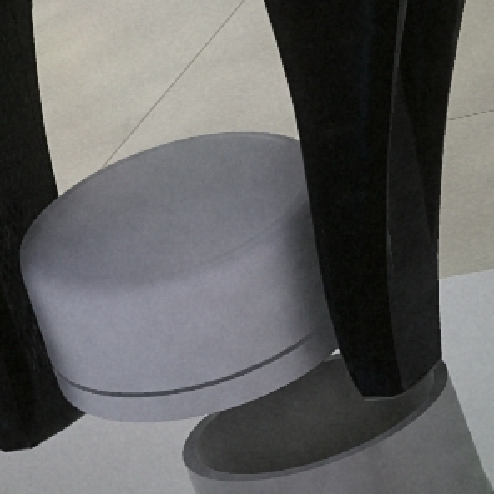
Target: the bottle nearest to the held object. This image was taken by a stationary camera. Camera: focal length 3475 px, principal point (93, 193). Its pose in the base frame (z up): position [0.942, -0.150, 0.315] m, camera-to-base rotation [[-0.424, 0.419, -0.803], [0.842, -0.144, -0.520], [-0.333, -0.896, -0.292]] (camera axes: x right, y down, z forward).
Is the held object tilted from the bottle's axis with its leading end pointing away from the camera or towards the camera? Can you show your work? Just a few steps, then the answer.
Leading end at (211, 331)
10 mm back along its center line: (187, 261)
If it were straight, that would be at (184, 257)
The difference has a component of 3.6 px towards the camera
At about 2.67 px/mm, that's 3.6 / 2.67 = 1.3 mm
Its rear end leans asin(1.3 / 10) = 7° that way, so its leading end points away from the camera
Answer: away

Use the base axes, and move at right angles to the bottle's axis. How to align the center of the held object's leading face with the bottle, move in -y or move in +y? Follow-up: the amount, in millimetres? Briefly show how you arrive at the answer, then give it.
Move right ≈ 8.2 mm, along [-0.52, 0.86, 0.00]
Move away from the camera ≈ -6.9 mm, along [-0.86, -0.52, 0.00]
y: 8.2 × 0.86 + -6.9 × -0.52 = 10.6 mm
Answer: 10.6 mm +y

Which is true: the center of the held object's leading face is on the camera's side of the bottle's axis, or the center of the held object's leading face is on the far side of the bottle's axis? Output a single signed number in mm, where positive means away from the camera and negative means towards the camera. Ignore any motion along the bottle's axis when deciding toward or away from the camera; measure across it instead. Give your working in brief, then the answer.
Leading end at (211, 331), bottle at (314, 412)
Gap along the axis ≈ 11.4 mm
Pushed straight on, it lands at (242, 415)
Its miss has a component of 21.1 px away from the camera
Scale that way ≈ 3.05 px/mm
Offset = 21.1 / 3.05 = 6.9 mm
Answer: 6.9

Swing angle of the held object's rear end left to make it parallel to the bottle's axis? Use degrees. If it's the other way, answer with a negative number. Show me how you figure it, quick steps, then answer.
Leading end at (211, 331)
10 mm back along its center line: (187, 261)
If it were straight, that would be at (184, 257)
The difference has a component of 1.8 px right
At about 8.4 px/mm, that's 1.8 / 8.4 = 0.2 mm
Its rear end leans asin(0.2 / 10) = 1° that way, so its leading end points left
Answer: 1

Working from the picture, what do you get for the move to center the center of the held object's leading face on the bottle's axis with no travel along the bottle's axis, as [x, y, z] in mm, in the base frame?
[1.7, 10.6, 0.0]

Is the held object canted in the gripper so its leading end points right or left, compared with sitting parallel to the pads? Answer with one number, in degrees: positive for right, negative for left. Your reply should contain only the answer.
0

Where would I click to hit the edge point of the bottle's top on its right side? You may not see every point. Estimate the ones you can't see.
(447, 364)

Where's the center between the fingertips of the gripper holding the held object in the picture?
(213, 398)

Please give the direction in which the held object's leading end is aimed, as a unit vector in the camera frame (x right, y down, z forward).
[0.30, 0.86, 0.42]
